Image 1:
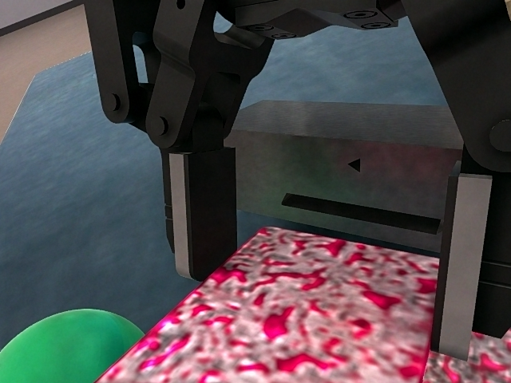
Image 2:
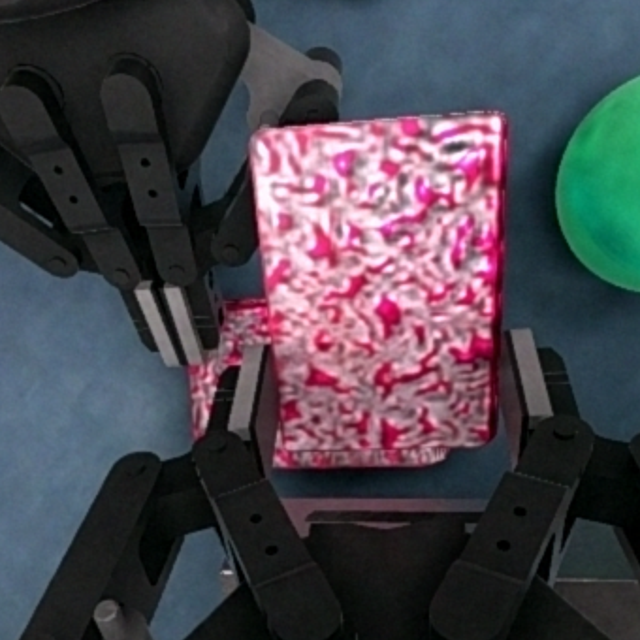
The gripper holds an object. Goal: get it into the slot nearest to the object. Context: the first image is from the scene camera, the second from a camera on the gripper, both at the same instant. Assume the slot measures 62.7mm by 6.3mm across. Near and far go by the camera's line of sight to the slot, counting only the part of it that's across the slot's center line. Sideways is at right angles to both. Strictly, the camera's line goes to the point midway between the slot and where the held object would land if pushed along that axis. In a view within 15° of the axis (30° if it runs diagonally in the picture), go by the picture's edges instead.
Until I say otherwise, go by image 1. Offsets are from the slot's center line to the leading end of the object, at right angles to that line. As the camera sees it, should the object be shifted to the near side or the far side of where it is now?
the far side
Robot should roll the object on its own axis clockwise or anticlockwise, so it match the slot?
clockwise
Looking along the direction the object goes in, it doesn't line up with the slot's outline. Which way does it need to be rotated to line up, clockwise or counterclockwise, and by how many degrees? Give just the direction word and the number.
clockwise 2
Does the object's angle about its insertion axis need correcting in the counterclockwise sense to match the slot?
No.
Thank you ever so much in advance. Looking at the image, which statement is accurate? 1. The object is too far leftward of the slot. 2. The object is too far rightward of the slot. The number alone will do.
2
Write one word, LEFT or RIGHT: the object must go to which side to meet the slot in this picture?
LEFT
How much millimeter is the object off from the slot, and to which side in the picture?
2.9 mm to the right
